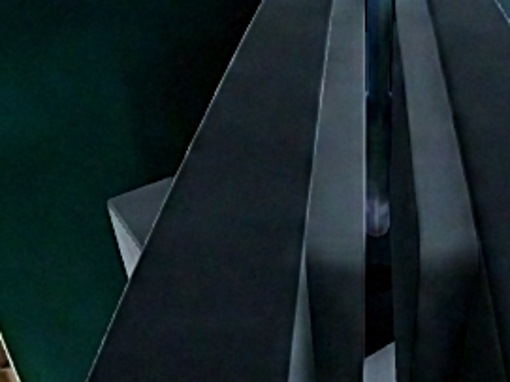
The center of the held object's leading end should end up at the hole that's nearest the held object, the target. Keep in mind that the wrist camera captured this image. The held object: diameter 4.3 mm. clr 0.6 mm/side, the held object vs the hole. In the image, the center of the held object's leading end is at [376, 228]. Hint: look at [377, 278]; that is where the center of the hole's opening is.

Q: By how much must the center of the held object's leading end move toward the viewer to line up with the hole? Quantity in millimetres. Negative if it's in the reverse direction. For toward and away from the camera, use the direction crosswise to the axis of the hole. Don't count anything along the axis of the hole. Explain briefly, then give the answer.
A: Leading end at [376, 228], hole at [377, 278]
Gap along the axis ≈ 2.0 mm
Pushed straight in, it lands at [376, 241]
Its miss has a component of 37.0 px away from the viewer
Scale that way ≈ 5.06 px/mm
Offset = 37.0 / 5.06 = 7.3 mm
=> 7.3
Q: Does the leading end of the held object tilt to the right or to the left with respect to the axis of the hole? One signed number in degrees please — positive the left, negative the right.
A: 1
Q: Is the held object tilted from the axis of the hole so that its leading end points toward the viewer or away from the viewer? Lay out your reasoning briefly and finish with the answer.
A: If it were straight, the held object would be seen about 53° from end-on
It's seen about 39° from end-on
Its back end leans 53 - 39 = 14° toward the viewer, so its leading end points away from the viewer
=> Away
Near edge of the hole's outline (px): [377, 293]
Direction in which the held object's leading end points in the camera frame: [0.01, 0.79, 0.61]
